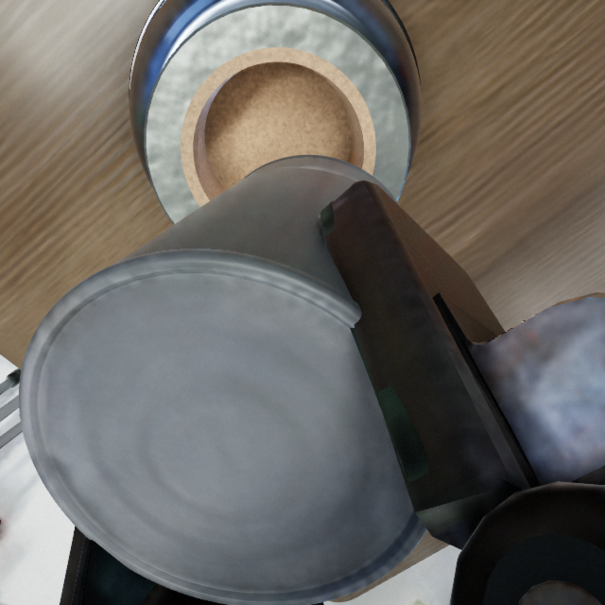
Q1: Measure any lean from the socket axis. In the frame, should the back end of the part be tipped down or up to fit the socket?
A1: down
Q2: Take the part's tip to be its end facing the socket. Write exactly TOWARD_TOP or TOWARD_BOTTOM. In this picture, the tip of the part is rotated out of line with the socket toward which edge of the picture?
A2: TOWARD_BOTTOM
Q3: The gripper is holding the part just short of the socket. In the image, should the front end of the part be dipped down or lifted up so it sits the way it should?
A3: up
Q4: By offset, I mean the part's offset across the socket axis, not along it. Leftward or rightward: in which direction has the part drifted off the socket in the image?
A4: Rightward
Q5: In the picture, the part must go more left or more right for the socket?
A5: More left
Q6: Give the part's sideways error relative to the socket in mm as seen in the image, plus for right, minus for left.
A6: +5.9 mm
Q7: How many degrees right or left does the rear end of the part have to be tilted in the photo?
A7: 12° right.
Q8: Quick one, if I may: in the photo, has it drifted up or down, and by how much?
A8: Down, 15.1 mm
